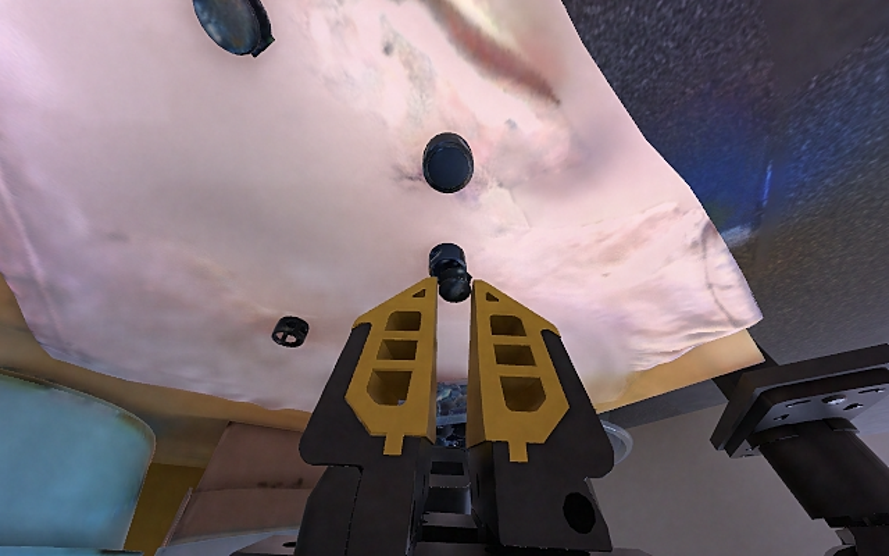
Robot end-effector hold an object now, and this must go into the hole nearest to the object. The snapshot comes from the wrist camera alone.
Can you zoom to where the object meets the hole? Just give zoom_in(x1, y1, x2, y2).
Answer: zoom_in(380, 200, 520, 340)
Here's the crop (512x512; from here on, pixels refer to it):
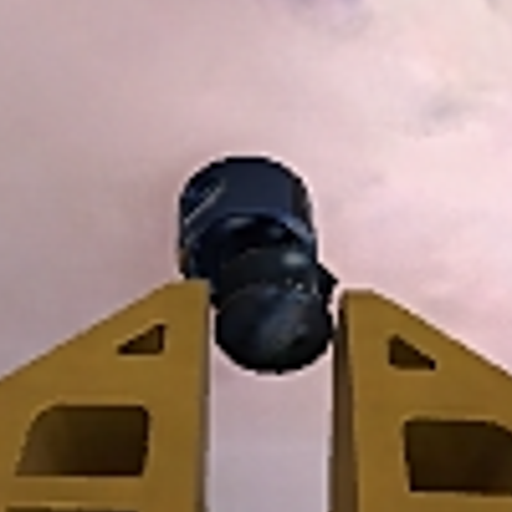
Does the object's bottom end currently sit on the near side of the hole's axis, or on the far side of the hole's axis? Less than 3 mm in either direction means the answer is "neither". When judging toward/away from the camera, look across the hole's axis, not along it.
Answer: neither
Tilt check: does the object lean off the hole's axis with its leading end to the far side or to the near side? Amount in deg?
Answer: 3° to the far side
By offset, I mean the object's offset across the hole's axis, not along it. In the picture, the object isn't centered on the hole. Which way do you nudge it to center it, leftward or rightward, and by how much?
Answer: Leftward, 2.8 mm
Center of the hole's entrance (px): (247, 261)
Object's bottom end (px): (274, 289)
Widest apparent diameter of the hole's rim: 116 px
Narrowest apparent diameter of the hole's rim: 84 px
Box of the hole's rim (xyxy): [189, 218, 305, 302]
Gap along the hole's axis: 3.2 mm
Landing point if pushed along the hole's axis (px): (272, 270)
